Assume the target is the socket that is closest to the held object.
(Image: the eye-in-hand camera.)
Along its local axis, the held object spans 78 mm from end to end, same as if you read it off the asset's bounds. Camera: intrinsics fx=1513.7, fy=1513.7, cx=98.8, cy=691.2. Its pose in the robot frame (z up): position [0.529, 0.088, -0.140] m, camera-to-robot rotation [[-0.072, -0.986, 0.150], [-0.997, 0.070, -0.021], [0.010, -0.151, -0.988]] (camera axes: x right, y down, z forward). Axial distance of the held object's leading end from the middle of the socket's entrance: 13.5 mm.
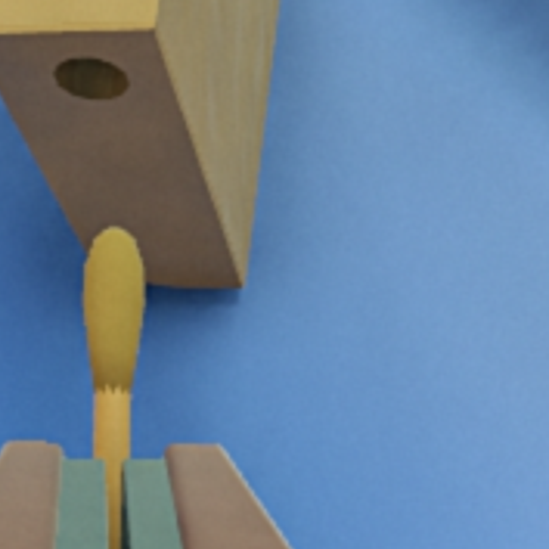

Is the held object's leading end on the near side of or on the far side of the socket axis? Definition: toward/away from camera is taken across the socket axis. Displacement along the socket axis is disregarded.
Near side

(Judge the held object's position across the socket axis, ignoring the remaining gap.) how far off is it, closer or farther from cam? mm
closer, 2 mm

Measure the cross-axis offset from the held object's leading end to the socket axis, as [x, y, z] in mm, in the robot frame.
[0.7, 3.5, -1.6]

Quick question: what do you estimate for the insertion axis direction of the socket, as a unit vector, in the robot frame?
[0.98, -0.20, 0.00]

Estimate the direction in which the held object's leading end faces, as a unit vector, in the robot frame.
[1.00, -0.08, 0.00]

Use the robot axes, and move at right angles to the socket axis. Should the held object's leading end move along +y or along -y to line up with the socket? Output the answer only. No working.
+y

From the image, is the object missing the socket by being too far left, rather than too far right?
No

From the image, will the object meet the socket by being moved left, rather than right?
Yes

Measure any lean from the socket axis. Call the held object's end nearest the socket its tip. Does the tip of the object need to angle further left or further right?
Further right

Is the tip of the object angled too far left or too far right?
Too far left

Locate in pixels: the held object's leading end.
[114, 231]

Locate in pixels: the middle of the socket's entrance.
[91, 79]

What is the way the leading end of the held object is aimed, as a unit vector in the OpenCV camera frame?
[0.01, -0.99, 0.15]

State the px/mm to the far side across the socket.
6.8

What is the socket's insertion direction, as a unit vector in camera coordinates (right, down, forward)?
[0.13, -0.98, 0.15]

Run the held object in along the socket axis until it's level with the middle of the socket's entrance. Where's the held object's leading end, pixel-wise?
[135, 73]

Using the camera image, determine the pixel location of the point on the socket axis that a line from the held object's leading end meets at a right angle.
[69, 234]
